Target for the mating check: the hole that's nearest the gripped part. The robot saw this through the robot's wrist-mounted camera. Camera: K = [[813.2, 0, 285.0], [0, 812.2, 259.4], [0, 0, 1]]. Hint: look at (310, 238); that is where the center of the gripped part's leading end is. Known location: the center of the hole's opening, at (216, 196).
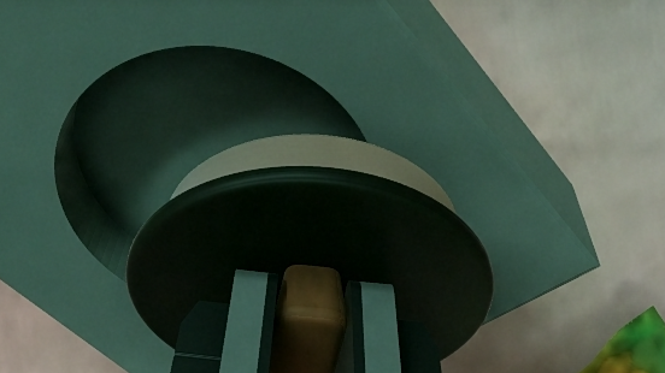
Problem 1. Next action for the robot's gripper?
Tilt the gripped part's back end 2° to the left and 12° toward the viewer, pivoting on its leading end. Shift the gripped part 18.8 mm to the left and 9.3 mm away from the viewer. Then slide it straight in.
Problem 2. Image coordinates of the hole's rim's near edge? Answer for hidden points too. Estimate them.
(232, 48)
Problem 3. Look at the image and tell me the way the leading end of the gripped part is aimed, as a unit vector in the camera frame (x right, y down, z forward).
[0.06, -0.79, 0.61]
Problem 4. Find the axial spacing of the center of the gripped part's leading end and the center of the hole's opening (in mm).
20.2
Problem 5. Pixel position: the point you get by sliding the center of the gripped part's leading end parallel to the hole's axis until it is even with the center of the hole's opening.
(315, 173)
